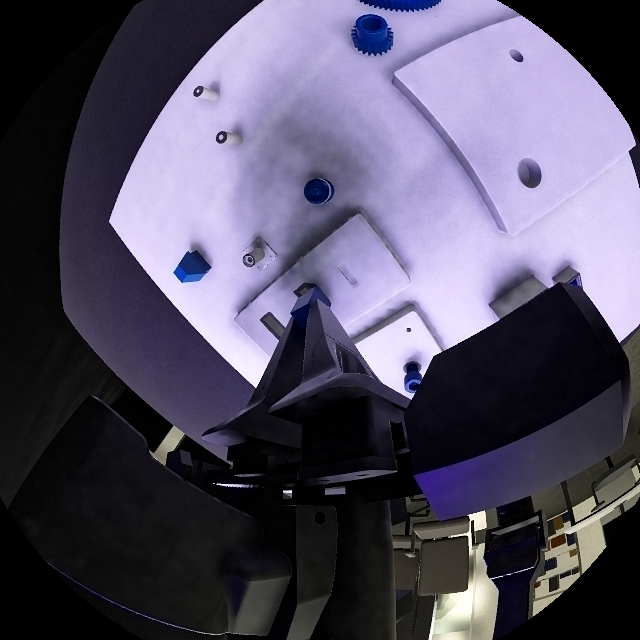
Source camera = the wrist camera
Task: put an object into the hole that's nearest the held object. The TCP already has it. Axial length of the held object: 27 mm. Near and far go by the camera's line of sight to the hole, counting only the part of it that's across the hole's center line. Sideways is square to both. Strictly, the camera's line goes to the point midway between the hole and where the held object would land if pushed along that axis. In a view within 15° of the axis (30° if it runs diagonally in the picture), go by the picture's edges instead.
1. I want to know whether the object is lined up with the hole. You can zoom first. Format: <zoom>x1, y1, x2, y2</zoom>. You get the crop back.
<zoom>270, 240, 370, 340</zoom>
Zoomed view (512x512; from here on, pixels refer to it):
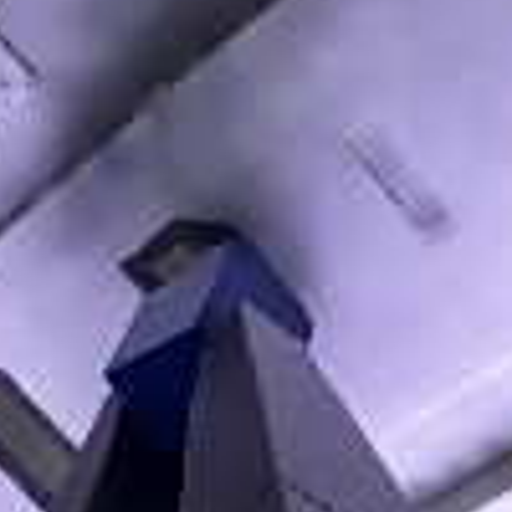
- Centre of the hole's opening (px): (223, 302)
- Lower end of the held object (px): (258, 299)
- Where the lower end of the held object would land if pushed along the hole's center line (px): (263, 289)
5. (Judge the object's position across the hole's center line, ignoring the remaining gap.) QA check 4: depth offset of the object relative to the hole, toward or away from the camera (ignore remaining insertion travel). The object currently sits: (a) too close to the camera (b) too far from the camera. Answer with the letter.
a
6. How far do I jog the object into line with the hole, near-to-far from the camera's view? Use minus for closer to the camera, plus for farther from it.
+4 mm
